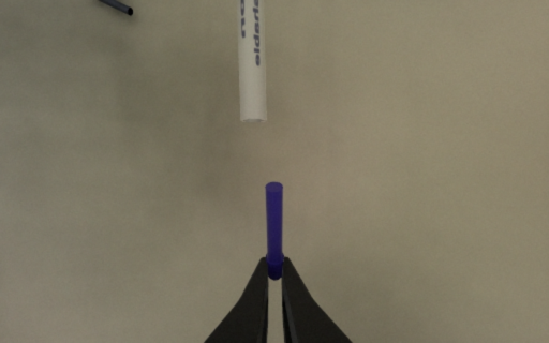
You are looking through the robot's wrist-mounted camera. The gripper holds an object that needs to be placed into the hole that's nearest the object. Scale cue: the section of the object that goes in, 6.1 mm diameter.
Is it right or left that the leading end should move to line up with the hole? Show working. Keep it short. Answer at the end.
Leading end at (274, 186), hole at (253, 120)
Gap along the axis ≈ 21.6 mm
Pushed straight in, it lands at (272, 121)
Its miss has a component of 19.0 px right
Scale that way ≈ 3.1 px/mm
Offset = 19.0 / 3.1 = 6.1 mm
Final answer: left
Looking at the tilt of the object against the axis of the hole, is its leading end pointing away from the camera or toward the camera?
toward
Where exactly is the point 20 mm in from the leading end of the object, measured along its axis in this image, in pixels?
(274, 228)
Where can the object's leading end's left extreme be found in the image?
(265, 187)
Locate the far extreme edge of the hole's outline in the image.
(254, 122)
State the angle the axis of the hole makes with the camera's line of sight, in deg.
81
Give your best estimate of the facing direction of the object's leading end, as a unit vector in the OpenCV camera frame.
[-0.01, -0.85, -0.53]
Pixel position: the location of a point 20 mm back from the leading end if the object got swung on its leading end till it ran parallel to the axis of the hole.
(275, 244)
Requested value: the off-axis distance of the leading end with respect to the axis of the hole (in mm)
6.6
